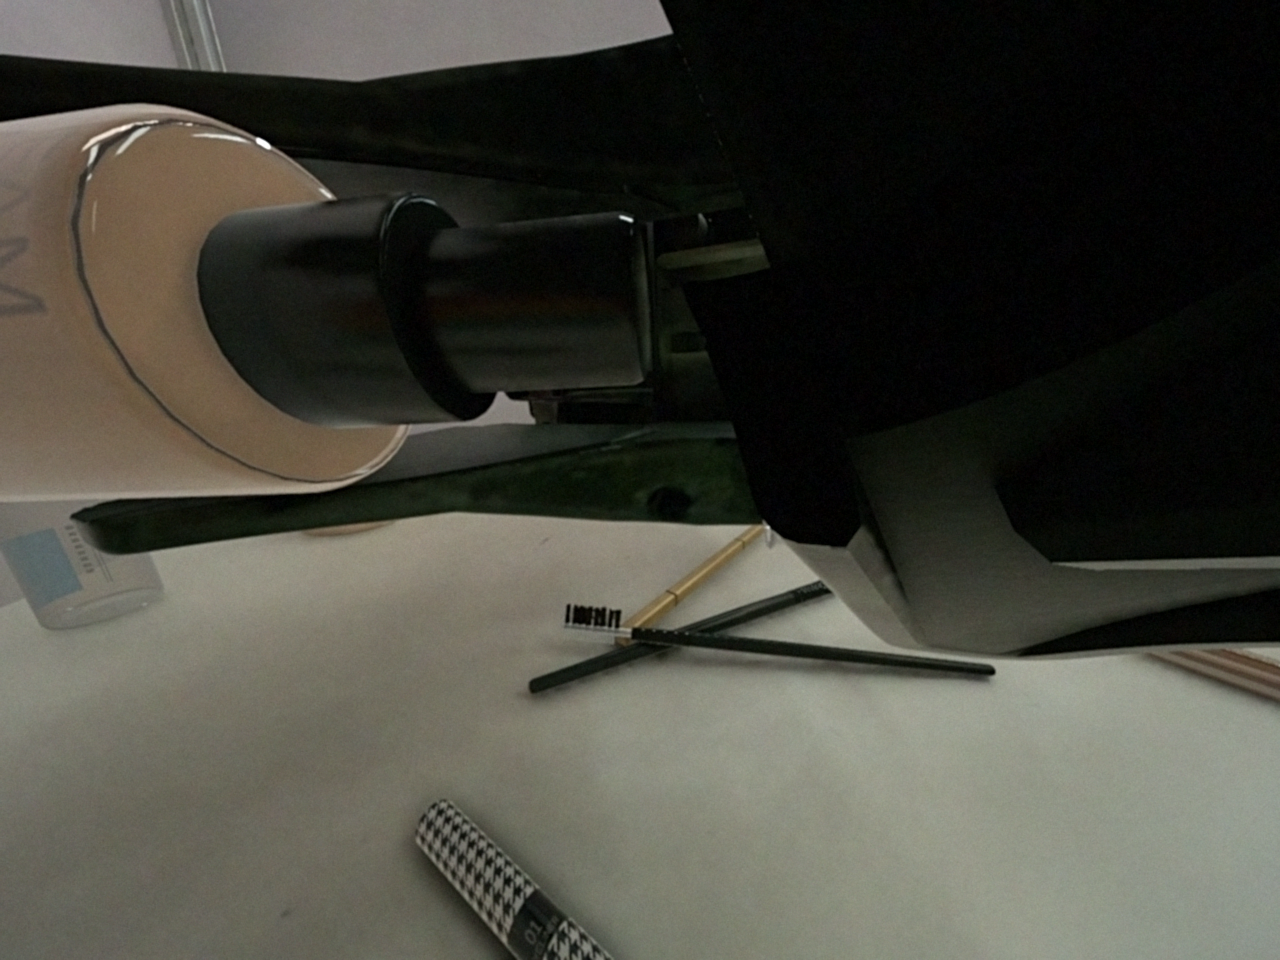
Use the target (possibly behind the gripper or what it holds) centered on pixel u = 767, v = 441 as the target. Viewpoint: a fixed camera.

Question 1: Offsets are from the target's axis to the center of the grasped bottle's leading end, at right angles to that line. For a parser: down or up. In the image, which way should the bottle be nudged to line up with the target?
down
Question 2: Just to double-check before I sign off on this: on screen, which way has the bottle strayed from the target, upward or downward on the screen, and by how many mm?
Upward, 14.9 mm
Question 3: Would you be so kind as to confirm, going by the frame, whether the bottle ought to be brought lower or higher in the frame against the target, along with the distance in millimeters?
Lower, 14.9 mm
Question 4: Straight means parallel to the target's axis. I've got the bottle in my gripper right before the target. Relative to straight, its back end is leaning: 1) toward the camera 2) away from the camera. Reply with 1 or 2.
1
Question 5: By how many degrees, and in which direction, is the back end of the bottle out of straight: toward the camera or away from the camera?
9°, toward the camera
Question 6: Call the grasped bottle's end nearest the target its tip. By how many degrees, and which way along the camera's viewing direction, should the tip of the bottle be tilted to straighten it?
9° toward the camera
